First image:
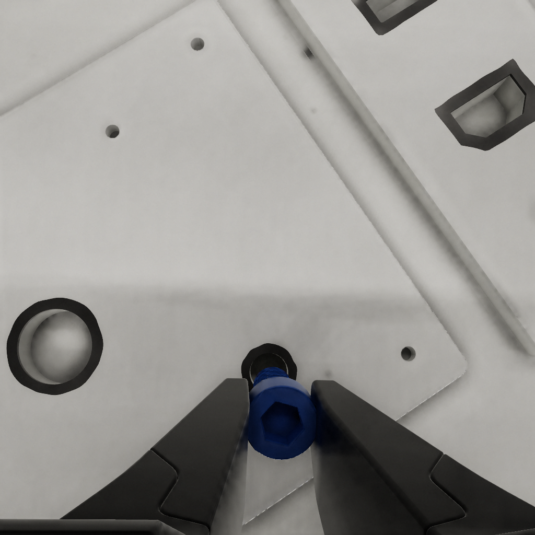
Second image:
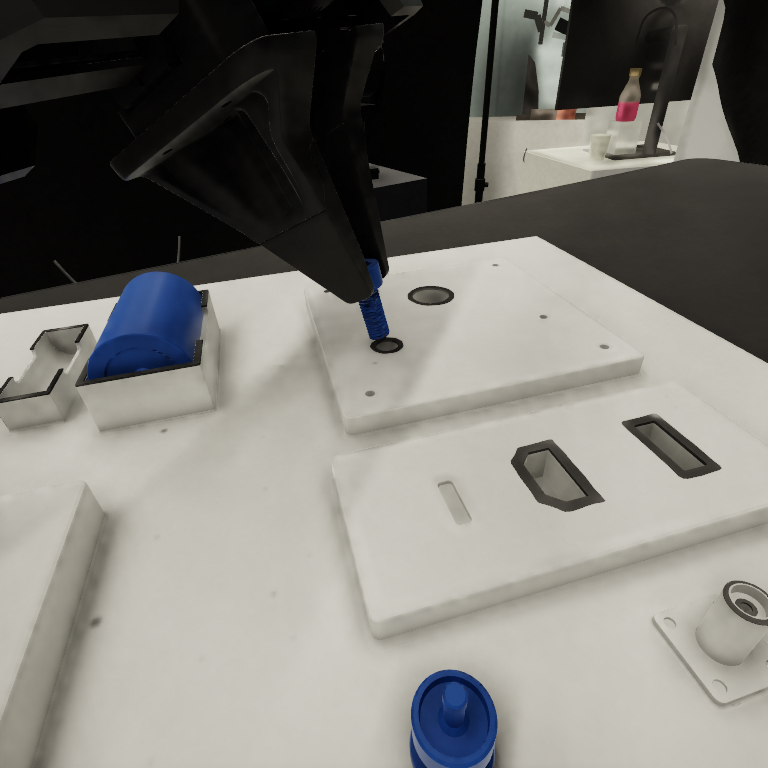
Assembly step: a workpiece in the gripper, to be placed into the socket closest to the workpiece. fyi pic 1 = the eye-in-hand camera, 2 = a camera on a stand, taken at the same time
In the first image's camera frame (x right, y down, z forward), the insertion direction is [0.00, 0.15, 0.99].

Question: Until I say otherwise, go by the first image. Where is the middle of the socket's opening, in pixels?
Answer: (268, 372)

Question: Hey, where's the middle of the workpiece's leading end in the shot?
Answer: (272, 384)

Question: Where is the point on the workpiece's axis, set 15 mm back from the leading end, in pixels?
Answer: (277, 402)

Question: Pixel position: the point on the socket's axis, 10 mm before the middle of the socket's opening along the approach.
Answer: (269, 373)

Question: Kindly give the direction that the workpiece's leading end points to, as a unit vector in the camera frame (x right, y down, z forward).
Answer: [-0.06, -0.03, 1.00]

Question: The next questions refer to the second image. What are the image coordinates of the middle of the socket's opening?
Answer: (386, 345)

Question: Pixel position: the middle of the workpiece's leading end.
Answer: (379, 335)

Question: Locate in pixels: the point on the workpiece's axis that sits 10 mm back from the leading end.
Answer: (373, 312)

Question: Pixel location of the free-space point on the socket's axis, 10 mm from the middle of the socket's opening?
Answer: (385, 322)

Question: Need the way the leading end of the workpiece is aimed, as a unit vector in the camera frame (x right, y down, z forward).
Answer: [0.23, 0.80, 0.56]

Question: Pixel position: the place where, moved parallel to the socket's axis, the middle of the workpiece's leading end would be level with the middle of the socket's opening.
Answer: (380, 345)

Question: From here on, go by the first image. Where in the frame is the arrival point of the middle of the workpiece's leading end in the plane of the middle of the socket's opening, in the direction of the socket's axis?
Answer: (271, 383)

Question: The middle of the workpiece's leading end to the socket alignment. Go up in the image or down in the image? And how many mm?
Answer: 2.5 mm up

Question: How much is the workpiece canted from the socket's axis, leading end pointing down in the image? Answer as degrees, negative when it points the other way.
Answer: -10

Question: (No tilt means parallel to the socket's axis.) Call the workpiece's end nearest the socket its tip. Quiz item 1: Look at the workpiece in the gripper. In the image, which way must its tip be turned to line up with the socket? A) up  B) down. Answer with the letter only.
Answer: B

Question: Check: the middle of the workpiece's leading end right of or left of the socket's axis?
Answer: Right

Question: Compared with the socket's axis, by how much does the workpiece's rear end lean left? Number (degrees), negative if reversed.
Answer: -3

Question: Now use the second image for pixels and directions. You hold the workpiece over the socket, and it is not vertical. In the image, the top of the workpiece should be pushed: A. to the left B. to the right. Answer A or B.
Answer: B
